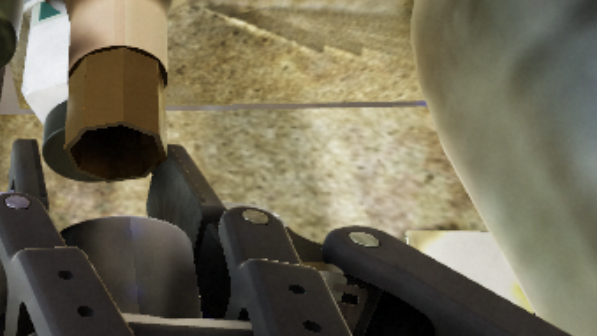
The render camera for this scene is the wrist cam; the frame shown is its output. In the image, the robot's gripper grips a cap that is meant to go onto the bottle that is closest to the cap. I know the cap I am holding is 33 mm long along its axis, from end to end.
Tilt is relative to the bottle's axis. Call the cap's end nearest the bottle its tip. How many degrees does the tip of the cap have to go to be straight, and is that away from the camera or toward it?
4.8°, away from the camera
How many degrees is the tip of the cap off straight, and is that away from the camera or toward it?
4.8°, toward the camera
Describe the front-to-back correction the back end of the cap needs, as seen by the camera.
Leaning toward the camera
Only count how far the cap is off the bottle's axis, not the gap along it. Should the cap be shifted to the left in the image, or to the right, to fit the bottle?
It should be shifted to the left.
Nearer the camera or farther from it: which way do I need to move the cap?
Farther from it.
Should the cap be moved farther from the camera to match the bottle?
Yes
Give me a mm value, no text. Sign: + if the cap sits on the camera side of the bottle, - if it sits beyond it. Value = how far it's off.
4.1
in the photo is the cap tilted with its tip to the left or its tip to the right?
left
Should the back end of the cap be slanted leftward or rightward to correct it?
It should be slanted leftward.
